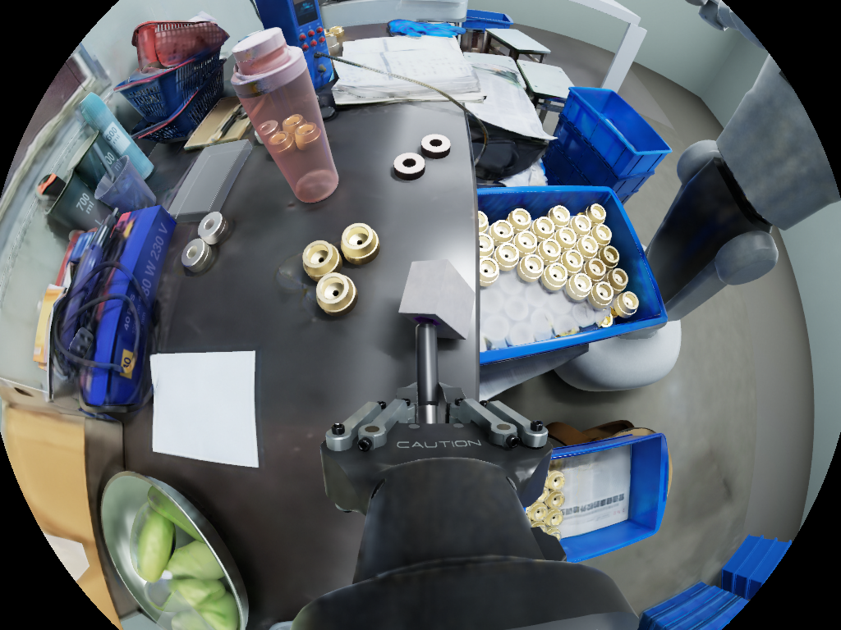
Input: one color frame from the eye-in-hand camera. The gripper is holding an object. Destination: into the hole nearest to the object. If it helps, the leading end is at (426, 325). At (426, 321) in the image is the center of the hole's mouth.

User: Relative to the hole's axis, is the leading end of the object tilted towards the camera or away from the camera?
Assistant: away
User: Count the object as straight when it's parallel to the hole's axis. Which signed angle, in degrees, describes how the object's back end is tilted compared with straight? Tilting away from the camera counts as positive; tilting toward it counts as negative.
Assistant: -9°
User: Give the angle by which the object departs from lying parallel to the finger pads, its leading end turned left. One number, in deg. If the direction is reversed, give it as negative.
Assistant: 1
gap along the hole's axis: 2.7 mm
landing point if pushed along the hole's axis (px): (426, 322)
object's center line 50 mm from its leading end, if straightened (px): (411, 385)
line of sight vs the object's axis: 66°
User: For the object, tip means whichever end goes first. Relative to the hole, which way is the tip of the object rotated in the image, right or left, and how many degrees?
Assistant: Left, 13 degrees
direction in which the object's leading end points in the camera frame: [-0.01, -0.90, 0.44]
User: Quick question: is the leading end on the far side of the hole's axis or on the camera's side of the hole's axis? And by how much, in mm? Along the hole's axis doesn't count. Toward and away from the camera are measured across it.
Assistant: Can't tell exactly from this view: probably between 7.0 mm to the camera's side and 6.0 mm to the far side. I'd look again from closer, or from another side.
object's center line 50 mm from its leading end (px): (427, 385)
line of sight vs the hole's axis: 74°
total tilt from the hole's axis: 16°
